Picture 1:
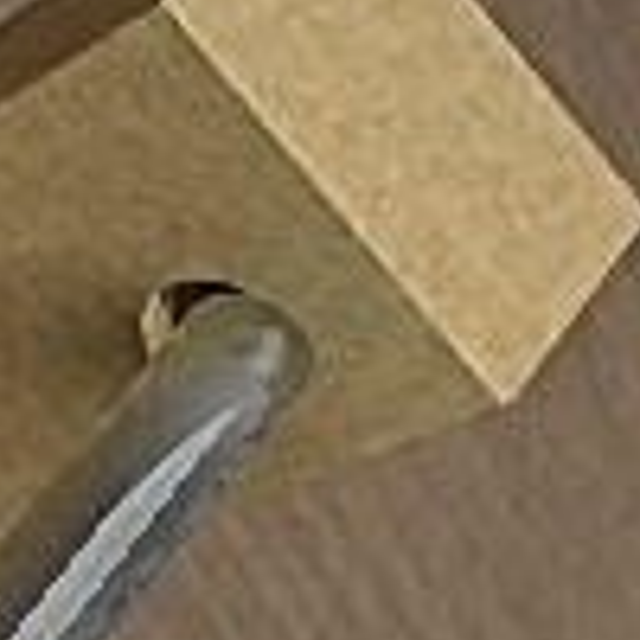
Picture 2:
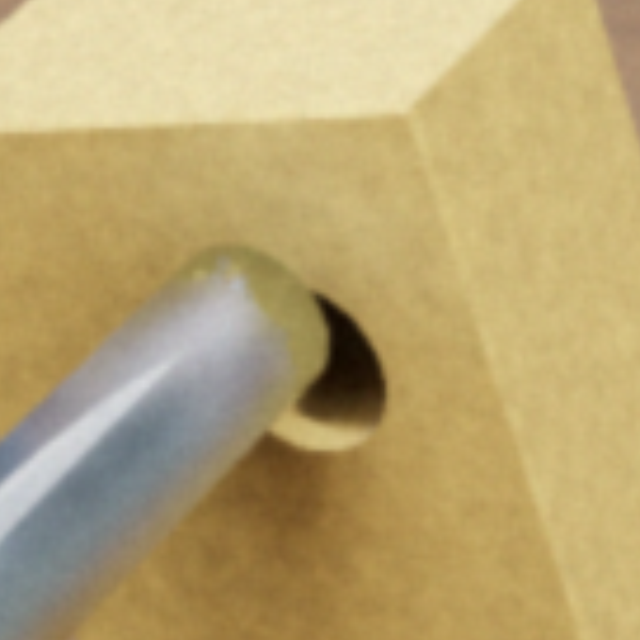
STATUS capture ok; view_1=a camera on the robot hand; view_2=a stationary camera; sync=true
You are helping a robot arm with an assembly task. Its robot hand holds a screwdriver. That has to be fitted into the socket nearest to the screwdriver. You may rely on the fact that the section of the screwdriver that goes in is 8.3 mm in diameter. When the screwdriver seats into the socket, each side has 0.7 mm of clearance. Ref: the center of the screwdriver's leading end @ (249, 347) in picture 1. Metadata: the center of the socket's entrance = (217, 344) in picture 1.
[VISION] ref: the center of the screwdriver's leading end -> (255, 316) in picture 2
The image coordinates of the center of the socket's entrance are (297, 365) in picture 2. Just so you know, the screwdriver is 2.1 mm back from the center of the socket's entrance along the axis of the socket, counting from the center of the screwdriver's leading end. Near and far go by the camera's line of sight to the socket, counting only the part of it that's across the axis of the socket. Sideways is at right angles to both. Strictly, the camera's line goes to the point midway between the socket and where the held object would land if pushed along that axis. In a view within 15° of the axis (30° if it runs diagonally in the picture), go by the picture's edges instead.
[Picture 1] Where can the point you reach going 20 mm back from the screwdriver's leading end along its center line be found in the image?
(72, 564)
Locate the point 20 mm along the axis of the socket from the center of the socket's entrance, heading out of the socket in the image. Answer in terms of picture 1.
(47, 558)
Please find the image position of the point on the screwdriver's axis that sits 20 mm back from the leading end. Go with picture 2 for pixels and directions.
(26, 548)
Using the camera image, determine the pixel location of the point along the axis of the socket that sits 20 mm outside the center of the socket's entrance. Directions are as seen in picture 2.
(79, 593)
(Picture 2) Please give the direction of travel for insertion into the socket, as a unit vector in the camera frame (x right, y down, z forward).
[0.37, -0.52, 0.77]
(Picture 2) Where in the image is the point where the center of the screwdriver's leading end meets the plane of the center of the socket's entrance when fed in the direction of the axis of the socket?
(276, 295)
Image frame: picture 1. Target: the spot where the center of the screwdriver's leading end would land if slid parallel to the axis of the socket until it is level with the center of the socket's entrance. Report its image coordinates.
(267, 325)
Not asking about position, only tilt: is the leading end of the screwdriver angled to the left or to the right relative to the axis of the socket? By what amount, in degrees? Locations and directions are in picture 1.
right, 0.8°
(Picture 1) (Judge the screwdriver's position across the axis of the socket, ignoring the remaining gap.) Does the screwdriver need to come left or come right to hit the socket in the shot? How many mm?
Left, 2 mm
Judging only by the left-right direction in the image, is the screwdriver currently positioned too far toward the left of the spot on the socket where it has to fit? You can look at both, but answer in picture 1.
No
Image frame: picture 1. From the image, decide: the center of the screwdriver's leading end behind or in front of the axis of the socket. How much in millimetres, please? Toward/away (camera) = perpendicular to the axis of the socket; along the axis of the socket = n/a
in front, 4 mm
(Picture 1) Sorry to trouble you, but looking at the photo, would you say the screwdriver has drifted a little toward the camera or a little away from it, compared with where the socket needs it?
toward
